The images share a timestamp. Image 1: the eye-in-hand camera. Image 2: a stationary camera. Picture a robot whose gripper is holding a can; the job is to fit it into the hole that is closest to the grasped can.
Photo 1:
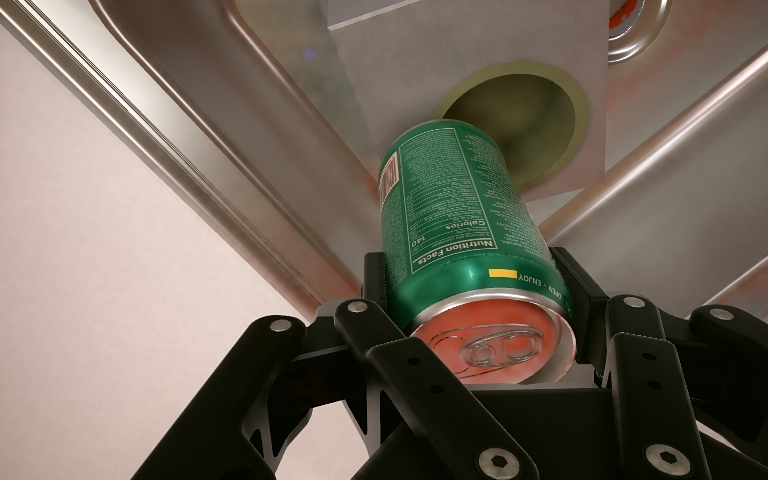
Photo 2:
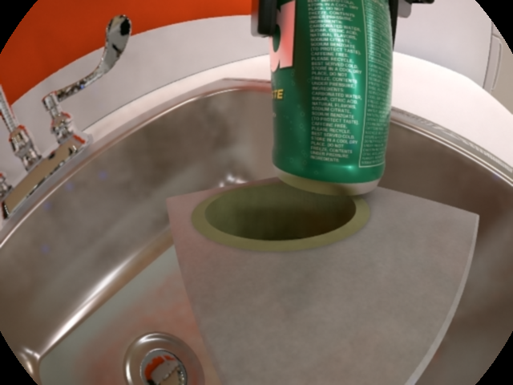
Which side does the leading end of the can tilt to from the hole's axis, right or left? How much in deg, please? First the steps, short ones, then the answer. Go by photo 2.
Leading end at (326, 173)
50 mm back along its center line: (331, 68)
If it were straight, that would be at (321, 71)
The difference has a component of 8.7 px right
At about 2.12 px/mm, that's 8.7 / 2.12 = 4.1 mm
Its tail end leans asin(4.1 / 50) = 5° that way, so its leading end points left
=> 5° left
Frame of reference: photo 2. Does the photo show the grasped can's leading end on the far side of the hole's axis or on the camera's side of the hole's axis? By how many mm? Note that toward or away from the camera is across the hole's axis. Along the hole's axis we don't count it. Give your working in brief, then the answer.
Photo 2: leading end at (326, 173), hole at (280, 202)
Photo 1: leading end at (439, 172), hole at (504, 137)
Let g be the gap along the axis, d the offset away from photo 2's camera, and s the offset to the right in photo 2
s ≈ 20.8 mm
In photo 2 it looks 13.3 mm out along the axis: 0.94 g + 0.33 d - 0.05 s = 13.3
In photo 1 it looks -30.7 mm across the axis (right is positive): -0.76 d - 0.65 s = -30.7
Solving: g = 7.3 mm, d = 22.6 mm
=> 22.6 mm to the far side
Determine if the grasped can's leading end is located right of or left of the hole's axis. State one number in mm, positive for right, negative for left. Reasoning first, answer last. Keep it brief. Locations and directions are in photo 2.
Leading end at (326, 173), hole at (280, 202)
Gap along the axis ≈ 7.2 mm
Pushed straight in, it lands at (326, 187)
Its miss has a component of 46.2 px right
Scale that way ≈ 2.22 px/mm
Offset = 46.2 / 2.22 = 20.8 mm
=> 20.8
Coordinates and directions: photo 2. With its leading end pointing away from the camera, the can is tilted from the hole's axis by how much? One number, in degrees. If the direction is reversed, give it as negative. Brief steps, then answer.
Leading end at (326, 173)
50 mm back along its center line: (331, 68)
If it were straight, that would be at (321, 71)
The difference has a component of 4.7 px towards the camera
At about 0.66 px/mm, that's 4.7 / 0.66 = 7.1 mm
Its tail end leans asin(7.1 / 50) = 8° that way, so its leading end points away from the camera
=> 8
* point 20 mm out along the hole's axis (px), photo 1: (515, 167)
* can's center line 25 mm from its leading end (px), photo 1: (447, 204)
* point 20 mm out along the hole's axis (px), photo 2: (277, 152)
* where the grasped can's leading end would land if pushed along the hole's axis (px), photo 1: (437, 162)
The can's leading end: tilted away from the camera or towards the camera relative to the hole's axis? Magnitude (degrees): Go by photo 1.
9° away
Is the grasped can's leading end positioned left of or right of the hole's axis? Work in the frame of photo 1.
left
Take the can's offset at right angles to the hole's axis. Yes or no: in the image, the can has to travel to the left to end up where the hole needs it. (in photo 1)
No
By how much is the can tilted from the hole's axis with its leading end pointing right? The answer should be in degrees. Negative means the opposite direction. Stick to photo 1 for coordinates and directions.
-2
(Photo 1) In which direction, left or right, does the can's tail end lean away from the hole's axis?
right
